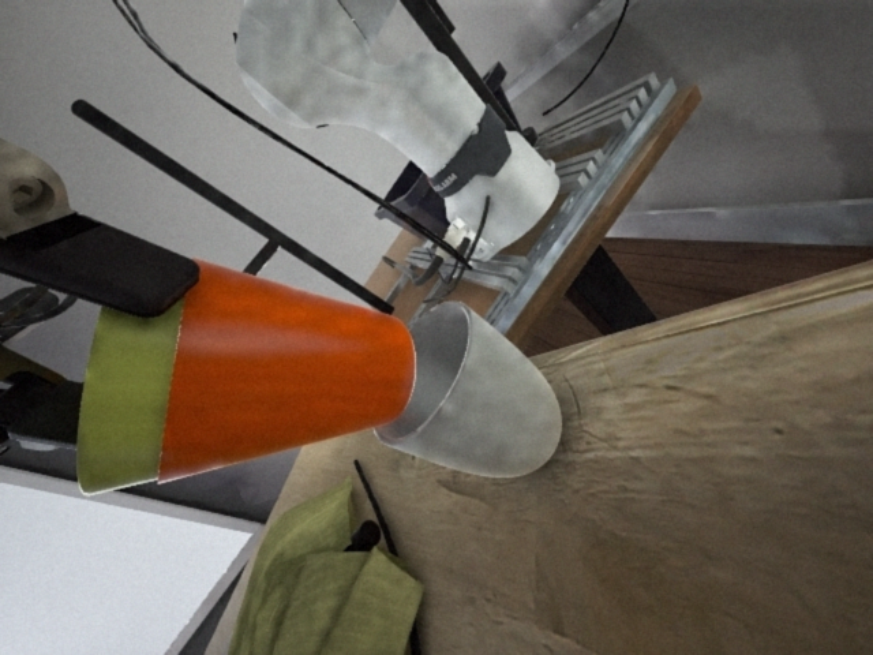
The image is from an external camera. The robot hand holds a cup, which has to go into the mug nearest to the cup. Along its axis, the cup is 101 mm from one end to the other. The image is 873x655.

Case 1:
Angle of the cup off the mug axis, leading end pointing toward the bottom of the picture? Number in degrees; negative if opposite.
-23
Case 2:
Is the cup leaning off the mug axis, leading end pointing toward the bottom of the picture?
No
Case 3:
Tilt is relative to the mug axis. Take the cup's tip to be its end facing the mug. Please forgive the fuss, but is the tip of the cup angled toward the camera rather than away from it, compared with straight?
No
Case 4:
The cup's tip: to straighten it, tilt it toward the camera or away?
Toward, by 14°.
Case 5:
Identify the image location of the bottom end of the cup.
(385, 368)
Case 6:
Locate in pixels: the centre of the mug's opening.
(415, 365)
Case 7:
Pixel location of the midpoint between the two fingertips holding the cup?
(201, 383)
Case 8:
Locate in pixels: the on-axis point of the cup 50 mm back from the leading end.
(288, 366)
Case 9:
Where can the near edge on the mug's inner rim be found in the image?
(453, 383)
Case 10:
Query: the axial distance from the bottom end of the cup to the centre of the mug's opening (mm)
16.6 mm
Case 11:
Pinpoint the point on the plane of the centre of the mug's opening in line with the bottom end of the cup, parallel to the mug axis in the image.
(408, 380)
